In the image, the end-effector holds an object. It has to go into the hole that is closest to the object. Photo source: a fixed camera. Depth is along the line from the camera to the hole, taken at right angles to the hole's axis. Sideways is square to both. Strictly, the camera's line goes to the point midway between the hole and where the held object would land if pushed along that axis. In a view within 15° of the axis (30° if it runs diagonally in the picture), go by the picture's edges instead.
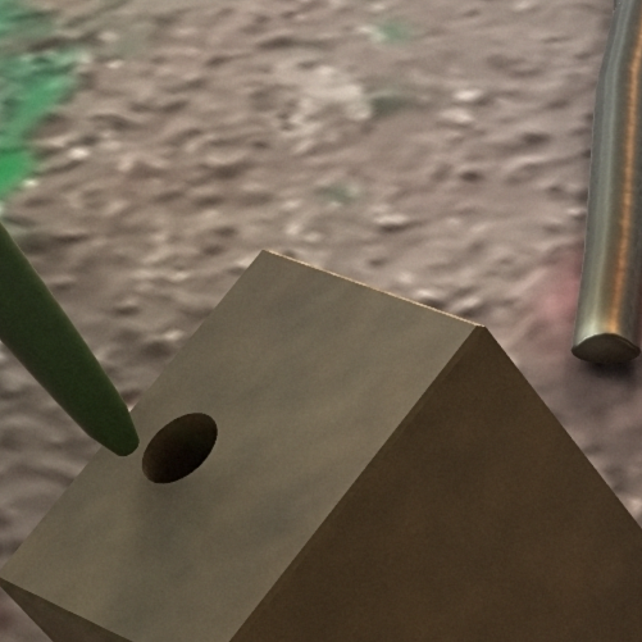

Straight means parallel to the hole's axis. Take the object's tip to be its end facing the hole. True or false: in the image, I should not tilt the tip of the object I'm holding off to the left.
True
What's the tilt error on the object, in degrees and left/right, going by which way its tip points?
2.7° left
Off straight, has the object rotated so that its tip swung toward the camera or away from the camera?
Away from the camera
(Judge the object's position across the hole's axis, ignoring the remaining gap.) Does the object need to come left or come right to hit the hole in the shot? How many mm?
Right, 4.0 mm
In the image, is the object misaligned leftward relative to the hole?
Yes
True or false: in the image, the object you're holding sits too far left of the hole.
True
